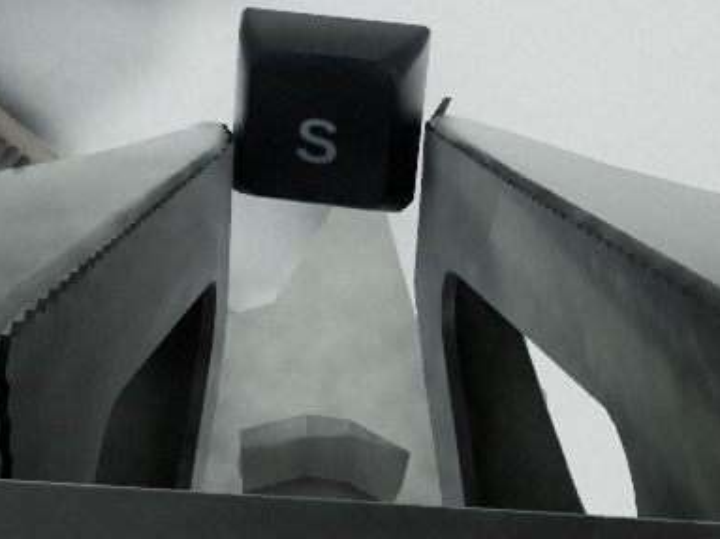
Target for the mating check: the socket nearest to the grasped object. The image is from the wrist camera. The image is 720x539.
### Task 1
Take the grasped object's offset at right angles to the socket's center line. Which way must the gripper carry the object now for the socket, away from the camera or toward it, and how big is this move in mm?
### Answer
Toward the camera, 2 mm.

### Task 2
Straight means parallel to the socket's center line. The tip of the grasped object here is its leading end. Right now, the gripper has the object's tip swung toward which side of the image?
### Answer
Left

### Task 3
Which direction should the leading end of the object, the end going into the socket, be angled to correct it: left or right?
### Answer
right

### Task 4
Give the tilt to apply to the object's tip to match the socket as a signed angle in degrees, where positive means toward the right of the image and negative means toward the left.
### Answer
+3.8°

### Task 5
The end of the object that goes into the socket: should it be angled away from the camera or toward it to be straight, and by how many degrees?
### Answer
Away from the camera, 14.7°

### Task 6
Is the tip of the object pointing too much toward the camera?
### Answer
Yes
